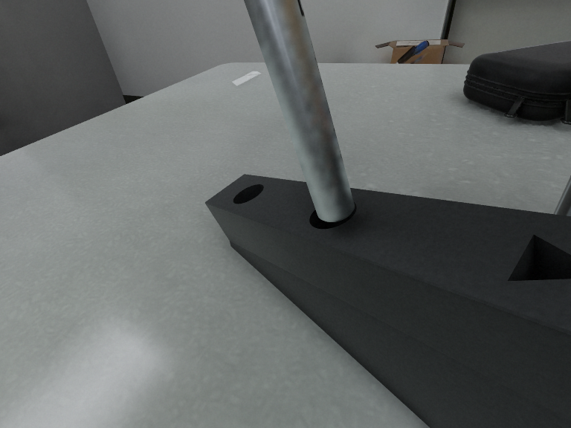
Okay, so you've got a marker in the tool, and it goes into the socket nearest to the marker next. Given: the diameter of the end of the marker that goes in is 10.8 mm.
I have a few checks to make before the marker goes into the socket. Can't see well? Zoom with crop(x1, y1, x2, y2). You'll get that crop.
crop(200, 30, 490, 320)
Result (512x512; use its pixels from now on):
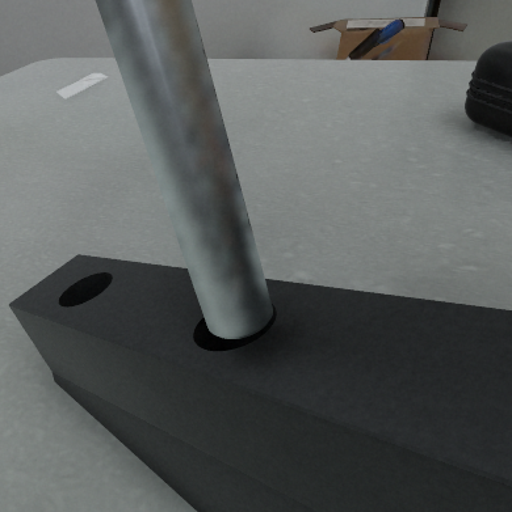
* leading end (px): (241, 322)
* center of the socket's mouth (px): (233, 323)
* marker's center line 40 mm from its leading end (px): (162, 63)
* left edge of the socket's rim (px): (193, 338)
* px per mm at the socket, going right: 5.6
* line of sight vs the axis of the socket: 58°
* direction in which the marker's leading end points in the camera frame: [0.33, 0.81, 0.49]
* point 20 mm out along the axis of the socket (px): (194, 226)
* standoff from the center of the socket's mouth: 5 mm
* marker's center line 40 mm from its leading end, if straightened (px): (142, 72)
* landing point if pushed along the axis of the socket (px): (250, 345)
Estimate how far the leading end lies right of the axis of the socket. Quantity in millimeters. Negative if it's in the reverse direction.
1
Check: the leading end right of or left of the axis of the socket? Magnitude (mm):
right, 1 mm
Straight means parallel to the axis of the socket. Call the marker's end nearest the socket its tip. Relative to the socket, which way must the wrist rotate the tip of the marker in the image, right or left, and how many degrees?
Right, 4 degrees
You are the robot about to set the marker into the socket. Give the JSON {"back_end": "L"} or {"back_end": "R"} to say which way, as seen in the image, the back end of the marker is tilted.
{"back_end": "R"}
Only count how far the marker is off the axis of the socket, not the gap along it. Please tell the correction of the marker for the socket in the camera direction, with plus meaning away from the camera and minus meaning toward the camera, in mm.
+8 mm
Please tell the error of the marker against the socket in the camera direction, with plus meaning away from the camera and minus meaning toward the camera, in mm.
-8 mm
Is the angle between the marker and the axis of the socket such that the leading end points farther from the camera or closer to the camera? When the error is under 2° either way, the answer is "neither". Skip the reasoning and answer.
neither
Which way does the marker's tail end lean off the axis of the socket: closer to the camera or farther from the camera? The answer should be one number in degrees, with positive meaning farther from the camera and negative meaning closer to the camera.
0
